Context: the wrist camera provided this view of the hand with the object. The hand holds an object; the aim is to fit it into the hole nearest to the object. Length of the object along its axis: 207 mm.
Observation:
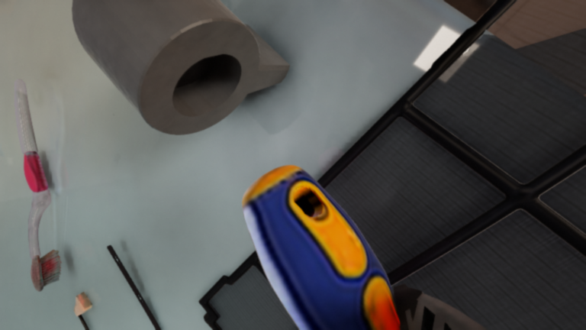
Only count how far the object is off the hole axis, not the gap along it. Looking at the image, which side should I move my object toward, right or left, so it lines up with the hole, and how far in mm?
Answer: Right, 6.8 mm

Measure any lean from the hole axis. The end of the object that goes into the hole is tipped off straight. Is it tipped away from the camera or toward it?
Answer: toward

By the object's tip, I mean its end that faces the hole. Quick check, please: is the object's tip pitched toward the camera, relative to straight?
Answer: Yes

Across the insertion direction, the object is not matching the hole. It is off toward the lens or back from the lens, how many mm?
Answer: Toward the lens, 6.5 mm.

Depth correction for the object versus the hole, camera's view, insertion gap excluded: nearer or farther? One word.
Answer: farther

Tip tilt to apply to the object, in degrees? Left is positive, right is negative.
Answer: +11°
